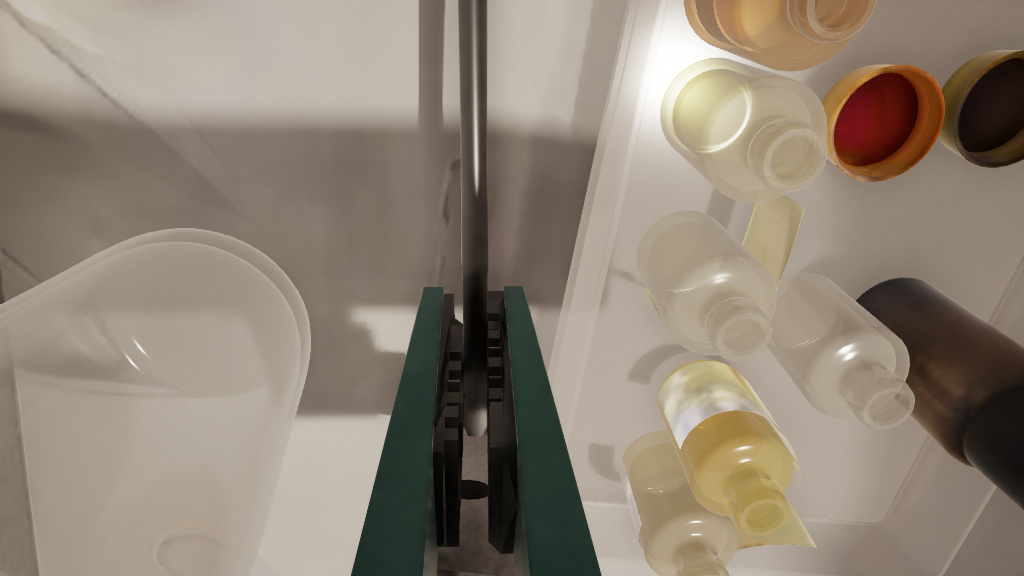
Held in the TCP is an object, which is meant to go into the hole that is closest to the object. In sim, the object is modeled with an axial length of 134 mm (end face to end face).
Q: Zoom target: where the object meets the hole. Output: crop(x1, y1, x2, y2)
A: crop(340, 280, 590, 530)
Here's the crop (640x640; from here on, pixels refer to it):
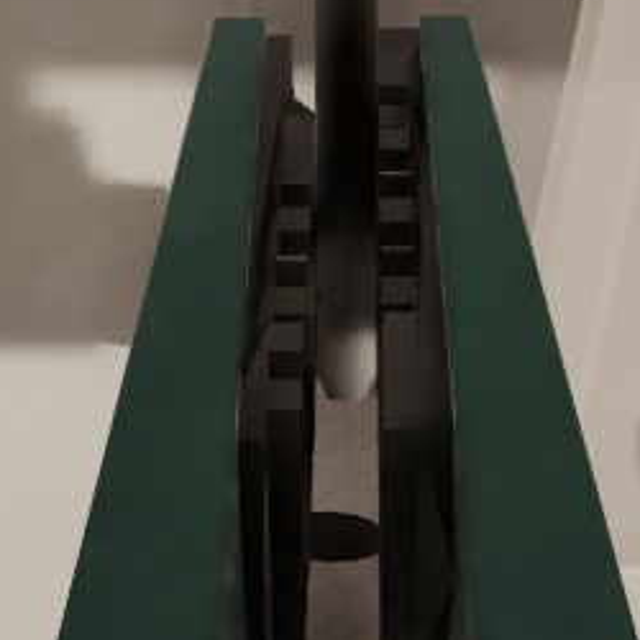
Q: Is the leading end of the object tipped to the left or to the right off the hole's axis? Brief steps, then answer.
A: Leading end at x=349, y=398
30 mm back along its center line: x=347, y=78
If it were straight, that would be at x=399, y=102
The difference has a component of 56.9 px to the left
At about 12.16 px/mm, that's 56.9 / 12.16 = 4.7 mm
Its rear end leans asin(4.7 / 30) = 9° that way, so its leading end points to the right
Final answer: Right
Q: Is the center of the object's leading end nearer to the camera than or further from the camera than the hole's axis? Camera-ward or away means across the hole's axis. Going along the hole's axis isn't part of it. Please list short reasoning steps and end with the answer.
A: Leading end at x=349, y=398, hole at x=330, y=536
Gap along the axis ≈ 9.0 mm
Pushed straight in, it lands at x=336, y=477
Its miss has a component of 59.4 px further from the camera
Scale that way ≈ 7.75 px/mm
Offset = 59.4 / 7.75 = 7.7 mm
Final answer: Further
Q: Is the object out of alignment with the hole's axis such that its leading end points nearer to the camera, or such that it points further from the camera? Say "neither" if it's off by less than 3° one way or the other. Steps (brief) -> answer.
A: If it were straight, the object would be seen about 52° from end-on
It's seen about 60° from end-on
Its rear end leans 60 - 52 = 8° further from the camera, so its leading end points nearer to the camera
Final answer: Nearer
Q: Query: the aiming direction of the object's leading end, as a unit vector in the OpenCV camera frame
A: [-0.01, 0.96, 0.29]
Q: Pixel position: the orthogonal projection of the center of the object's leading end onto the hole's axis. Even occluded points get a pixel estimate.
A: x=344, y=455
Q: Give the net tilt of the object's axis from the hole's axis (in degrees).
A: 12
